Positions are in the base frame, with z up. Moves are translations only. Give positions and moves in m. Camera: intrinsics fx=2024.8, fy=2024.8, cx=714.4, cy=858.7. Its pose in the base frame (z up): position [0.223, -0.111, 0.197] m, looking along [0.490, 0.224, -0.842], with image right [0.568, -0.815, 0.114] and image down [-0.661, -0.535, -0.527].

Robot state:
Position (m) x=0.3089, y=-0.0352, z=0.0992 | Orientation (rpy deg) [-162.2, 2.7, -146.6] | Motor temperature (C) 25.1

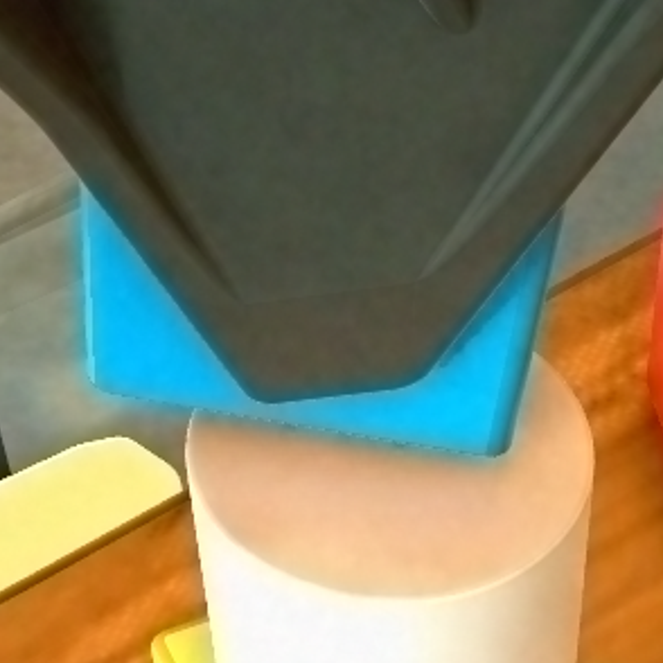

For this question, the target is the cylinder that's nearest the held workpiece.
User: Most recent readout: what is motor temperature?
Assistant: 25.1 C
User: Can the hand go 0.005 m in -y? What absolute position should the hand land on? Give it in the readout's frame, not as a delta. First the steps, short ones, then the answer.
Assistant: Now at x=0.3089, y=-0.0352, z=0.0992
Move by x=0.0000, y=-0.0050, z=0.0000
x: 0.3089 + 0.0000 = 0.3089
y: -0.0352 - 0.0050 = -0.0402
z: 0.0992 + 0.0000 = 0.0992
Answer: x=0.3089, y=-0.0402, z=0.0992
